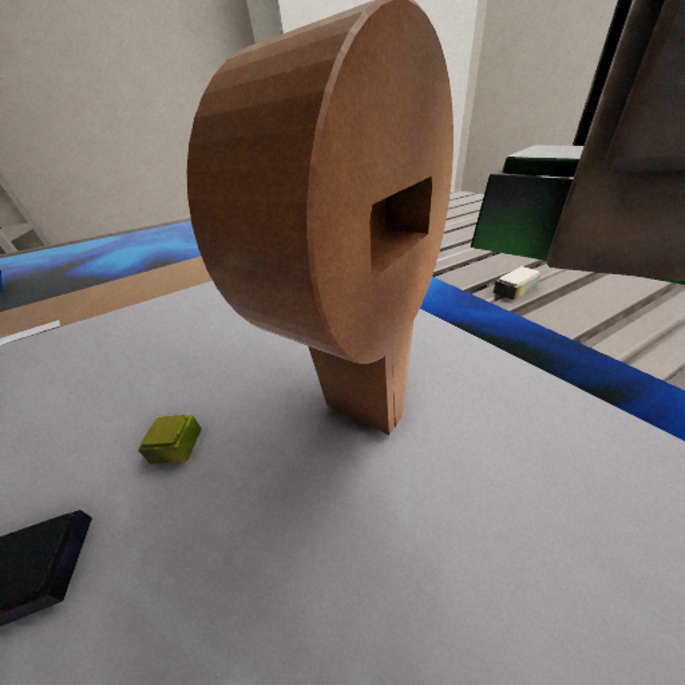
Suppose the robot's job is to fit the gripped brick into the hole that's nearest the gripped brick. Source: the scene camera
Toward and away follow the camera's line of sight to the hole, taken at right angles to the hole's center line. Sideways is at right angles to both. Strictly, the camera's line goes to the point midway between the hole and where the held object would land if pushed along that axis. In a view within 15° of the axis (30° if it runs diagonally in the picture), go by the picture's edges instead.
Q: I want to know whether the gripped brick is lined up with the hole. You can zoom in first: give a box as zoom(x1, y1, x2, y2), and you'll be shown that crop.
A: zoom(140, 10, 550, 420)
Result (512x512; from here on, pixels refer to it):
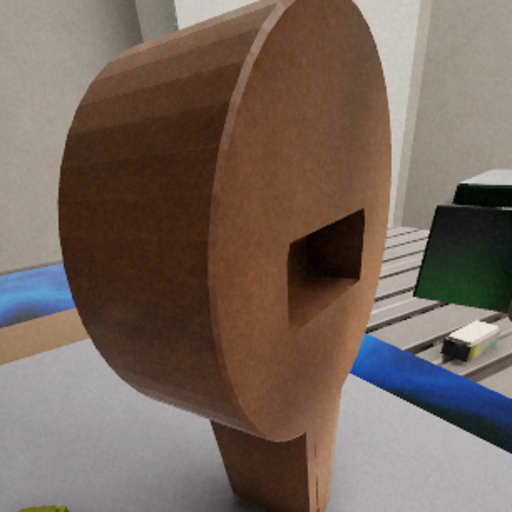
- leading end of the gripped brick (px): (452, 223)
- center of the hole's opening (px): (331, 266)
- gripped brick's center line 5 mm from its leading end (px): (493, 227)
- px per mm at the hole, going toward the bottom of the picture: 5.4
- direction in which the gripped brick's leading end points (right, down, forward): [-0.83, -0.33, 0.46]
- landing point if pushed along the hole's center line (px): (313, 223)
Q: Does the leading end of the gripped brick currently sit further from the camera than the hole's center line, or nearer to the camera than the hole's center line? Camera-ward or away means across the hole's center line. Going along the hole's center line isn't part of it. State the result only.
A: nearer
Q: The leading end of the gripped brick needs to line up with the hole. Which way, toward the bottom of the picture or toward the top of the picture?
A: down
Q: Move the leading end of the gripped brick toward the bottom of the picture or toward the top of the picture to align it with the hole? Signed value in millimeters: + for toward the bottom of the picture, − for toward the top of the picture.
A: +6.9
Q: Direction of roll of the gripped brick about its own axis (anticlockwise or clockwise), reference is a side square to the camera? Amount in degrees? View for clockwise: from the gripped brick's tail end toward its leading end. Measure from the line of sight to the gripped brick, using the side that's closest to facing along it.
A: anticlockwise, 8 deg
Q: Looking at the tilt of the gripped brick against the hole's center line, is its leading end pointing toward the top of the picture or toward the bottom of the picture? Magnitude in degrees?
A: up, 4 deg
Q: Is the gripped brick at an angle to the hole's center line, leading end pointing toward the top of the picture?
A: yes
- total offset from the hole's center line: 12.2 mm
